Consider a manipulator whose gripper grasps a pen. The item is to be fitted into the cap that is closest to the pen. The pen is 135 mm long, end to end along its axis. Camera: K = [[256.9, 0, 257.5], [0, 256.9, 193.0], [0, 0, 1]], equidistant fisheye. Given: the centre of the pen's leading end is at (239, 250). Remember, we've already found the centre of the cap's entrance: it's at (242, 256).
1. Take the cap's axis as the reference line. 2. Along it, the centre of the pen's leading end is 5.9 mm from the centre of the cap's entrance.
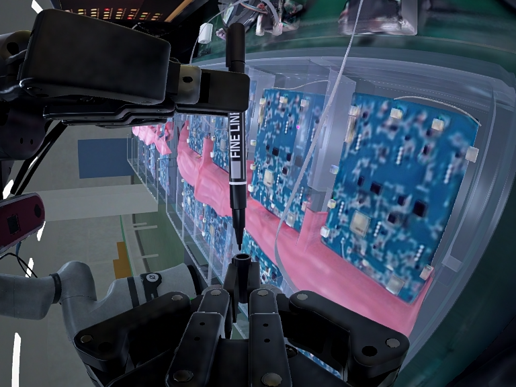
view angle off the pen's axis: 68°
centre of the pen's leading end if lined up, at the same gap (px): (242, 247)
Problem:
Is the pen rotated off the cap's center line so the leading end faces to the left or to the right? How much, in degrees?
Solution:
0°
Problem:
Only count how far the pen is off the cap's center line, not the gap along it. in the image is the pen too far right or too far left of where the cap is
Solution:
too far left
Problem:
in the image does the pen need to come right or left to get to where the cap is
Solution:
right
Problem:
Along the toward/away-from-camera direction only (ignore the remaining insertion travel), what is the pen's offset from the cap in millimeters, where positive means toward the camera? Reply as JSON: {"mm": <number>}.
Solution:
{"mm": 4.5}
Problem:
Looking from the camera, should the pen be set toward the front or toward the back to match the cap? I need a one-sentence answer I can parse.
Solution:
It should be set toward the back.
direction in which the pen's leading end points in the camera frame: [0.01, 0.99, 0.15]
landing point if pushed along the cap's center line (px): (240, 259)
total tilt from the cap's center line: 1°
